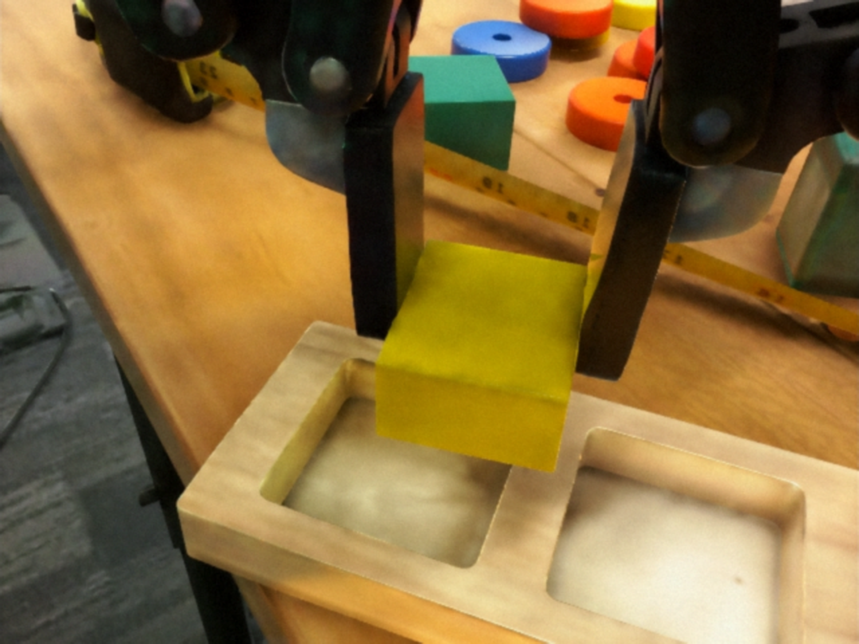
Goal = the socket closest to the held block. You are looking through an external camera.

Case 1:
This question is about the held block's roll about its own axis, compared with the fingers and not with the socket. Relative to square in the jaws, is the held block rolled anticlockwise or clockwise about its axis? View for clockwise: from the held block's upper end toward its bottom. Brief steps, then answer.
Across its bottom, its midline runs from (401, 366) to (566, 398)
Square in the fingers, that would run from (401, 369) to (566, 396)
So it's rolled about 2° clockwise
=> Clockwise
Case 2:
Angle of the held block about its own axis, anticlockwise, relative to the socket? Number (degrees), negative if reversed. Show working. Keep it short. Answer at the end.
Across its bottom, its midline runs from (401, 366) to (566, 398)
Matched to the socket, that would run from (404, 360) to (564, 405)
So it's rolled about 7° anticlockwise
=> 7
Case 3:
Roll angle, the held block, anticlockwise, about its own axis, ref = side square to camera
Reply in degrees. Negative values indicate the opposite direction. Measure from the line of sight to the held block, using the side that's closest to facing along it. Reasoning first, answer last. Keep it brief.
Across its bottom, its midline runs from (401, 366) to (566, 398)
Square to the camera, that would run from (399, 373) to (566, 392)
So it's rolled about 6° clockwise
=> -6
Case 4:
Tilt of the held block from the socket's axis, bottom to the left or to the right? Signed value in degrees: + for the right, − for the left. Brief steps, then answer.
Bottom at (482, 382)
10 mm back along its center line: (487, 338)
If it were straight, that would be at (487, 338)
The difference has a component of 0.7 px to the left
At about 6.28 px/mm, that's 0.7 / 6.28 = 0.1 mm
Its upper end leans asin(0.1 / 10) = 1° that way, so its bottom points to the right
=> 1
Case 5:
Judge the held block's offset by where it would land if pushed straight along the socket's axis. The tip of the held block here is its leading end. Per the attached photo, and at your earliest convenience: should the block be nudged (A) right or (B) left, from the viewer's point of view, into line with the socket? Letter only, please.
B
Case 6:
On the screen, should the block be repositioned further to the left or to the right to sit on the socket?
It should be repositioned further to the left.
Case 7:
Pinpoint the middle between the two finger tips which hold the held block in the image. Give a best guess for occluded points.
(490, 332)
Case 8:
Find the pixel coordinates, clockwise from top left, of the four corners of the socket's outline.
(348, 354), (533, 408), (472, 574), (254, 497)
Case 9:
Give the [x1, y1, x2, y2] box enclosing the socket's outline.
[254, 354, 533, 574]
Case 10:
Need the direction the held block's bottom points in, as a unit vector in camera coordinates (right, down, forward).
[-0.03, 0.75, 0.66]
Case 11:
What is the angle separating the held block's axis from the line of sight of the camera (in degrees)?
44
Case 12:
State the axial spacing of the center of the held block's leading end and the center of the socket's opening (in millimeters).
18.3
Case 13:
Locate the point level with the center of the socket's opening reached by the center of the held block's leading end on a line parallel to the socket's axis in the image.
(474, 452)
